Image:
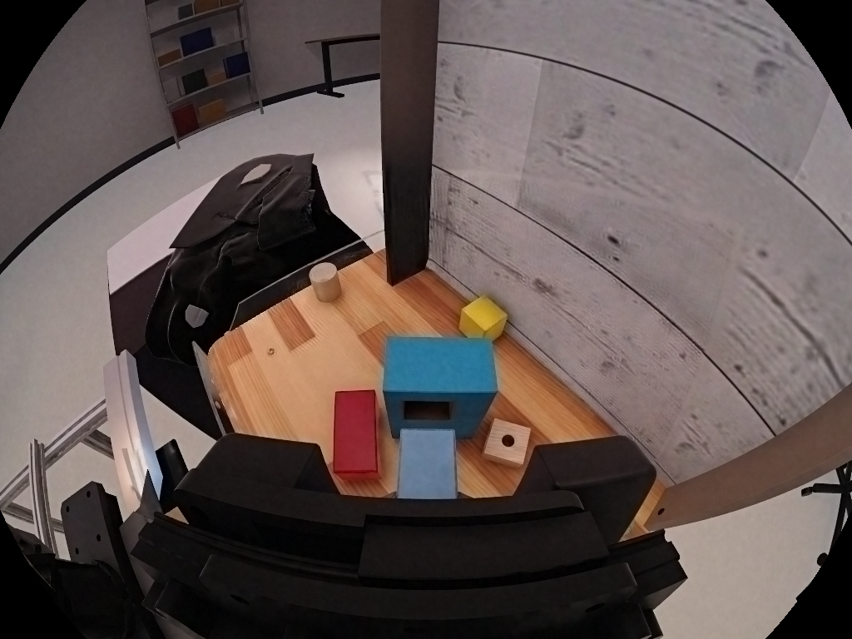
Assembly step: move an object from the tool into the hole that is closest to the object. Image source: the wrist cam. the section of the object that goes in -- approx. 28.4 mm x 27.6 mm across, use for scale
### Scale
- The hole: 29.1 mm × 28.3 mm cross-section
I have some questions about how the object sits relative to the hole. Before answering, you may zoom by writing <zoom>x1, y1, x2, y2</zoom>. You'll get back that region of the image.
<zoom>330, 350, 530, 550</zoom>
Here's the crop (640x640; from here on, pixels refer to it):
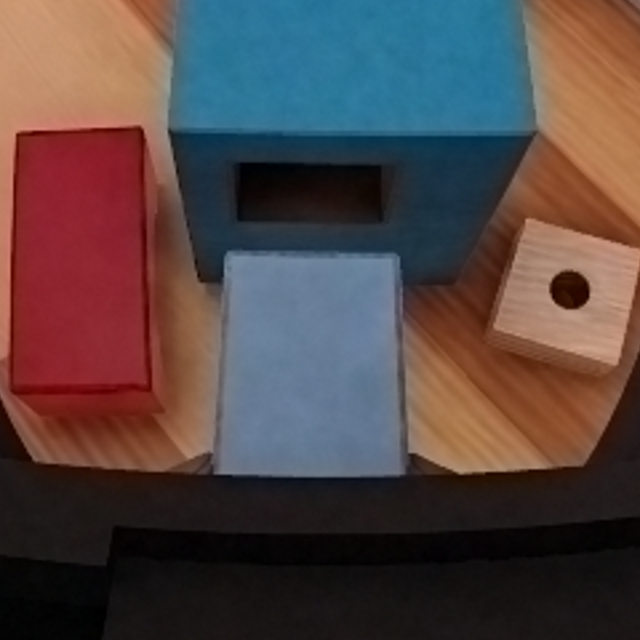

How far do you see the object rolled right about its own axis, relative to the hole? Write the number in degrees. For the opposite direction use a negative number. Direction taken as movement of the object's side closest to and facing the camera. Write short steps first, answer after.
Across its leading end, its midline runs from x=229, y=288 to x=392, y=291
Matched to the hole, that would run from x=229, y=287 to x=392, y=291
So it's rolled about 1° left
Final answer: -1

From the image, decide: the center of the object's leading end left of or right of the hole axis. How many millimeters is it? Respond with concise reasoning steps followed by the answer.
Leading end at x=311, y=290, hole at x=312, y=195
Gap along the axis ≈ 20.4 mm
Pushed straight in, it lands at x=311, y=181
Its miss has a component of 1.4 px left
Scale that way ≈ 5.57 px/mm
Offset = 1.4 / 5.57 = 0.3 mm
Final answer: left, 0.3 mm

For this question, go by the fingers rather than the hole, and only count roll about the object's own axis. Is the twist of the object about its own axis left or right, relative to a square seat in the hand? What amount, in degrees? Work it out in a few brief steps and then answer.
Across its leading end, its midline runs from x=229, y=288 to x=392, y=291
Square in the fingers, that would run from x=229, y=289 to x=393, y=290
So it's rolled about 1° right
Final answer: right, 1°

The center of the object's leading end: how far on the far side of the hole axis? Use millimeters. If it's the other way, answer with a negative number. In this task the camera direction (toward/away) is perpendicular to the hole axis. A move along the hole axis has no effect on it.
-6.7

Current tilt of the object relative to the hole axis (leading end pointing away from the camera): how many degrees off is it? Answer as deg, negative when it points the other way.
13

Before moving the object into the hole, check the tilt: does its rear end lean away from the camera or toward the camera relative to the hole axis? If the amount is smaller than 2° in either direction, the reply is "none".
toward

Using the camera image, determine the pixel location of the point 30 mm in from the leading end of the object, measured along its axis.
x=309, y=454

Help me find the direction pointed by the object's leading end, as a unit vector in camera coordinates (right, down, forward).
[0.01, -0.63, 0.77]

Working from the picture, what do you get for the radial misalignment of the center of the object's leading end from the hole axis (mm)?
6.7 mm
